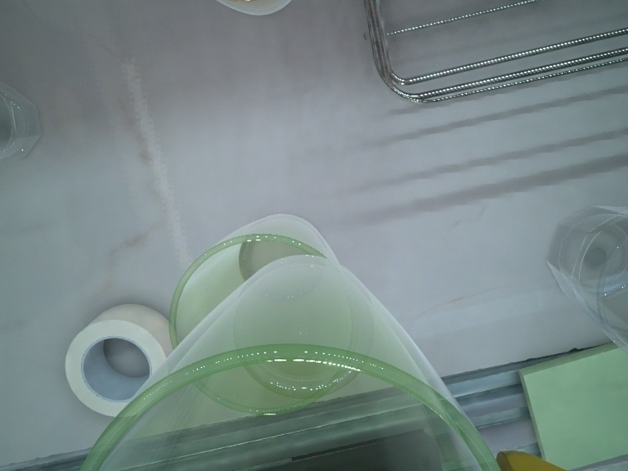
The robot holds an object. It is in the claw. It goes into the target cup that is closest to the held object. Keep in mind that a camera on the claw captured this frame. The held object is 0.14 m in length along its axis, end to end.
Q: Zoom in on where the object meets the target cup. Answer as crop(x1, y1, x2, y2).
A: crop(90, 81, 480, 471)
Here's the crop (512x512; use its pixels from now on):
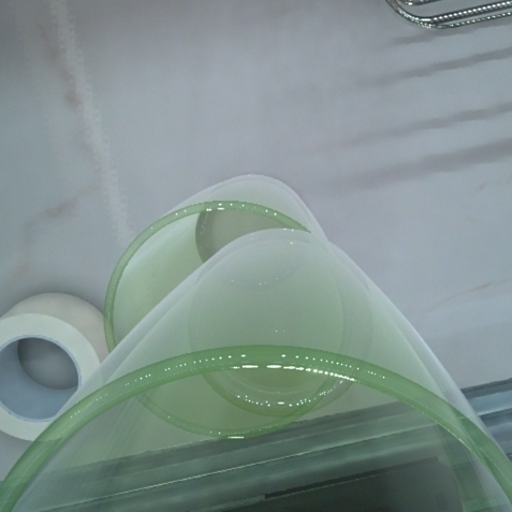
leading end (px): x=281, y=317
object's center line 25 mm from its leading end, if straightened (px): x=278, y=346
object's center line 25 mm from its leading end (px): x=279, y=344
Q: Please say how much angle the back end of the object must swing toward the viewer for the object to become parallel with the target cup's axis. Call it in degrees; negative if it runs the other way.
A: -1
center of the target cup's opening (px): x=227, y=324
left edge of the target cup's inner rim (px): x=111, y=304
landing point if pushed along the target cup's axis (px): x=281, y=313
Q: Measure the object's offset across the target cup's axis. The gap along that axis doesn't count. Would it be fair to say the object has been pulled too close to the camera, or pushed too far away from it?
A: pulled
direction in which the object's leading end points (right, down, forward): [0.00, -0.16, 0.99]
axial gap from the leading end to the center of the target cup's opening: 4.2 mm
